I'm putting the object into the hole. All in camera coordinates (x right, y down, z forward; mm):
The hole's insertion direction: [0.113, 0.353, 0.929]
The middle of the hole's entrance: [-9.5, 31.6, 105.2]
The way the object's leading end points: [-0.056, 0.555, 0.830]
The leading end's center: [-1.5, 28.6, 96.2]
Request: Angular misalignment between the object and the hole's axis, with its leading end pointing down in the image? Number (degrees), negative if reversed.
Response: 13

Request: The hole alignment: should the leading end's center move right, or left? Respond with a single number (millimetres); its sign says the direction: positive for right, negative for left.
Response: -9

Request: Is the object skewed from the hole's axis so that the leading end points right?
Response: no

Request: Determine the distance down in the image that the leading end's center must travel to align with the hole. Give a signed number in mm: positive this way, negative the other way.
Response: 0
